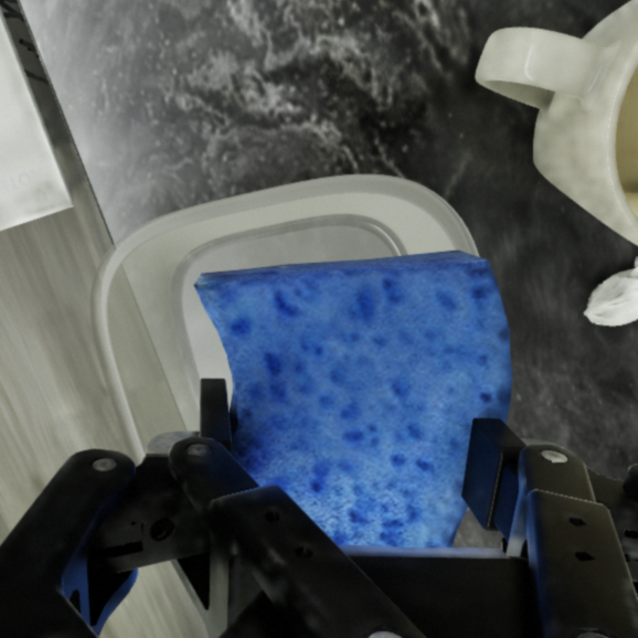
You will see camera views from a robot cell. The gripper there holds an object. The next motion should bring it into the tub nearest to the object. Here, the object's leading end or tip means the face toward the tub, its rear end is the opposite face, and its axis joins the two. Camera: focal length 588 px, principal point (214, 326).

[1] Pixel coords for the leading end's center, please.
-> (331, 455)
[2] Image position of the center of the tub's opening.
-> (288, 382)
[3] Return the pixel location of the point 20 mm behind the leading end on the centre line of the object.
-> (344, 492)
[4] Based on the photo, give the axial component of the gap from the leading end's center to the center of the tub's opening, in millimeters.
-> 97.4 mm
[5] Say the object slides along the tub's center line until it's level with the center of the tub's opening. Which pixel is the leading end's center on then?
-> (334, 338)
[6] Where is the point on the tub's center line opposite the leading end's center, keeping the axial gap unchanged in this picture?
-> (263, 513)
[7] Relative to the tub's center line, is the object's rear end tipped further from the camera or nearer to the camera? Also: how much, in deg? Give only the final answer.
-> Nearer, 4.6°
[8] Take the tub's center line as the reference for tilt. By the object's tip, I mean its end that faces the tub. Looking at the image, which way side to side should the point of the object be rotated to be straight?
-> Right
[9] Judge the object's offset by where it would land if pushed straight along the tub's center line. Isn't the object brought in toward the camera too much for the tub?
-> Yes
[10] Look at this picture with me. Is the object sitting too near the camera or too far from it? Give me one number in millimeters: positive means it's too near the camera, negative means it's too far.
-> +24.1 mm
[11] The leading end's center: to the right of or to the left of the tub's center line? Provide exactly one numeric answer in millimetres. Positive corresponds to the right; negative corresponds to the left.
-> 17.9
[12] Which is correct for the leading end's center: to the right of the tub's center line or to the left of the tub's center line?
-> Right
